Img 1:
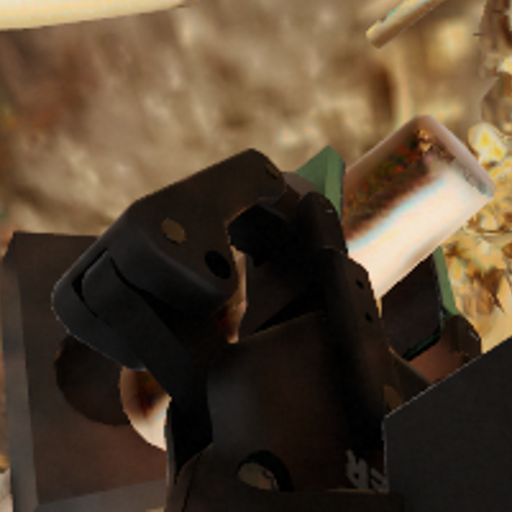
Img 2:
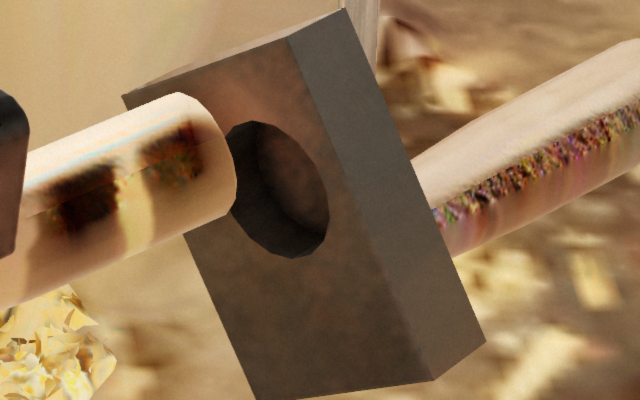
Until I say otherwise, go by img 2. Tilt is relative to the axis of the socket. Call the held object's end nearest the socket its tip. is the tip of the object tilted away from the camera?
no
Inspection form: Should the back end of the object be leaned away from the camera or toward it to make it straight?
The back end should be leaned 12° toward the camera.
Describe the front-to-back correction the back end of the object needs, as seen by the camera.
Leaning toward the camera
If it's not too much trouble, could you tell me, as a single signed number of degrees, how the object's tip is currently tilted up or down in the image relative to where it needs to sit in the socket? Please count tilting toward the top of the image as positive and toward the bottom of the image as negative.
-5°
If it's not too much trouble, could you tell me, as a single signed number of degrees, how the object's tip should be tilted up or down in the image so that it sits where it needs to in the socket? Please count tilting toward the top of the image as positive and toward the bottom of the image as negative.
+5°
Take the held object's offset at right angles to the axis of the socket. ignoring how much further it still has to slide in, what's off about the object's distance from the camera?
it's too far
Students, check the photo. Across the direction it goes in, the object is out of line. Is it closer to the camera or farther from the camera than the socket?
Farther
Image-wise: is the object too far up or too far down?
Too far up
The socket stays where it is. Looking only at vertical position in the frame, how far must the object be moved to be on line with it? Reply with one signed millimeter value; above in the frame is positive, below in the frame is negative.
-22 mm
